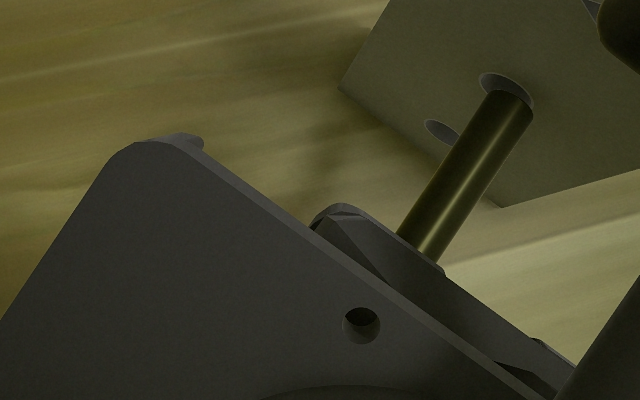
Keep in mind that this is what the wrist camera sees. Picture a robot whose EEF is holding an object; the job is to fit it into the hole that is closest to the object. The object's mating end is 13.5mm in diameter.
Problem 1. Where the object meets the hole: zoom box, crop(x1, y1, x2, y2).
crop(410, 50, 630, 270)
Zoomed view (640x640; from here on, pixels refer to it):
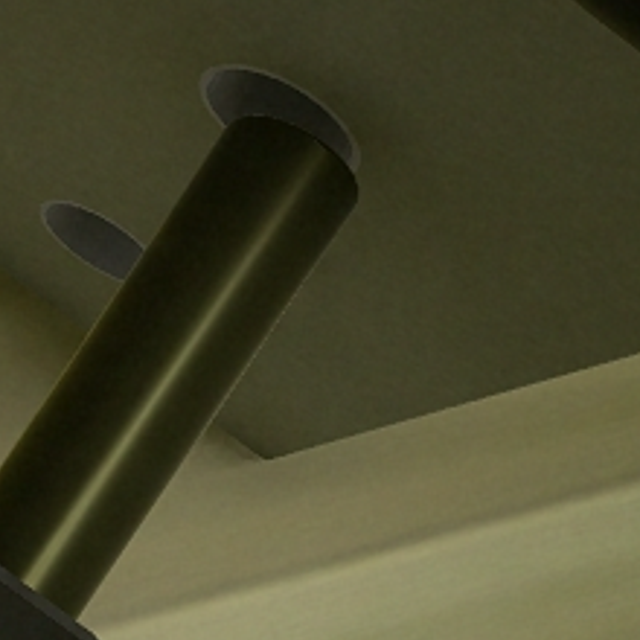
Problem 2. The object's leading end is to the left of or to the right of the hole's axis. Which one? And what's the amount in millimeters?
Right, 3.1 mm
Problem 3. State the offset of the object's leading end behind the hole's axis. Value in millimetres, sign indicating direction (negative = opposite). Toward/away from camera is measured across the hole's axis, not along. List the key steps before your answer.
Leading end at [295, 159], hole at [278, 122]
Gap along the axis ≈ 6.3 mm
Pushed straight in, it lands at [331, 104]
Its miss has a component of 42.7 px toward the viewer
Scale that way ≈ 4.92 px/mm
Offset = 42.7 / 4.92 = 8.7 mm
Answer: -8.7
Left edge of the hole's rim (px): [207, 79]
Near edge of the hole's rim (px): [299, 90]
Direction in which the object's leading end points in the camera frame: [0.56, -0.80, 0.21]
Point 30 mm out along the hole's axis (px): [110, 374]
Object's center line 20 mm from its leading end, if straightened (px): [178, 335]
